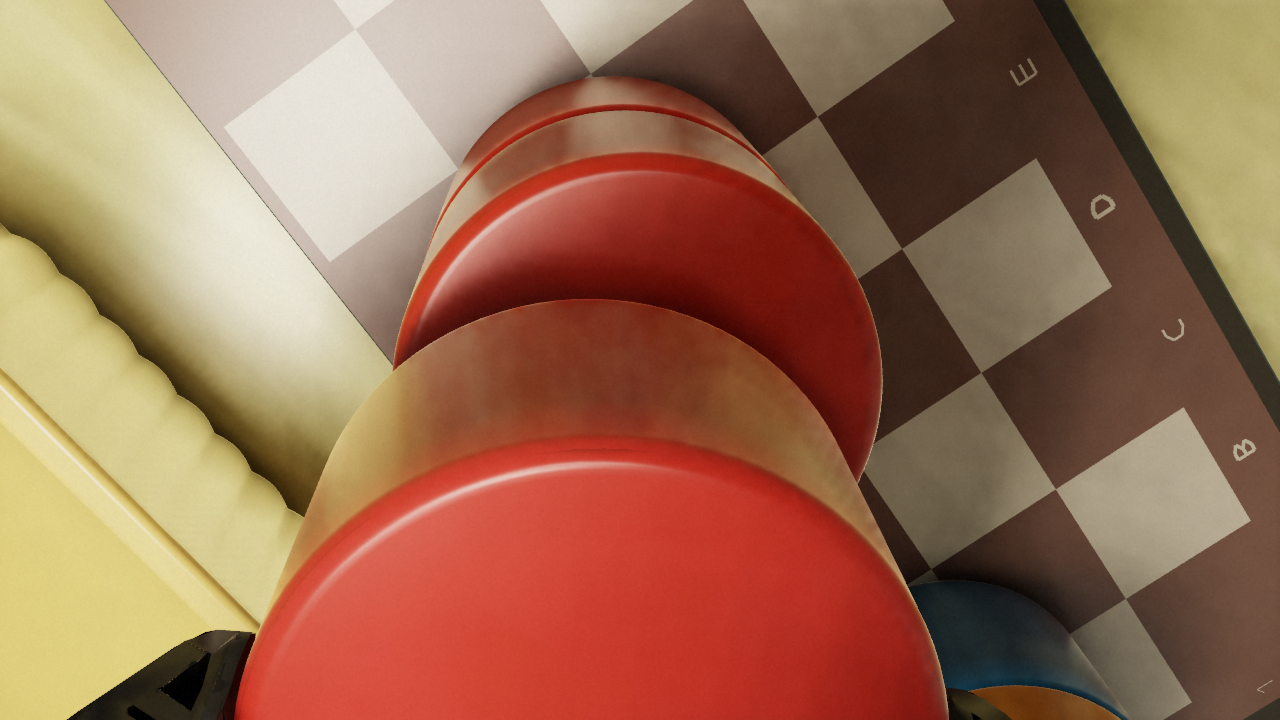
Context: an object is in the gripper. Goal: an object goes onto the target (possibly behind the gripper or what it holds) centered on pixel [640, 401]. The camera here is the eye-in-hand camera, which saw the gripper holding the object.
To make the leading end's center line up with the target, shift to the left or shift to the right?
right

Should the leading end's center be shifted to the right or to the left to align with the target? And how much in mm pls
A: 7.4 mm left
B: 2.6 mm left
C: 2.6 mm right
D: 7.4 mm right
D

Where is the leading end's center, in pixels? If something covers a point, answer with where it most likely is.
(587, 554)

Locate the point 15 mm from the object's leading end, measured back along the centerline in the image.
(590, 631)

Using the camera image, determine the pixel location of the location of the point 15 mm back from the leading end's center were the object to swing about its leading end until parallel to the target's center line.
(591, 627)

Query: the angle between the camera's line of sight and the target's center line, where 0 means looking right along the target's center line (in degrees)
20

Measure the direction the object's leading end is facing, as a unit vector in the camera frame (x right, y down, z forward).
[-0.05, -0.33, 0.94]

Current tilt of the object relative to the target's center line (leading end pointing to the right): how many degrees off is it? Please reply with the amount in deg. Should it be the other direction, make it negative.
1

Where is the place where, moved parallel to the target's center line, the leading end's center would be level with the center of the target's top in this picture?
(583, 485)

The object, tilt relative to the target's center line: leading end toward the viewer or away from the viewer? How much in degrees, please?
1° toward

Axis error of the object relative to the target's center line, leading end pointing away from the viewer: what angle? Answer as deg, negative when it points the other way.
-1

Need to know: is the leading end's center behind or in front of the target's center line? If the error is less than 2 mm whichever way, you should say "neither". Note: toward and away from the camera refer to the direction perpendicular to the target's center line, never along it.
behind

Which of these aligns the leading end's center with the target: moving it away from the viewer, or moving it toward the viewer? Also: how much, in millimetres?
9.0 mm toward
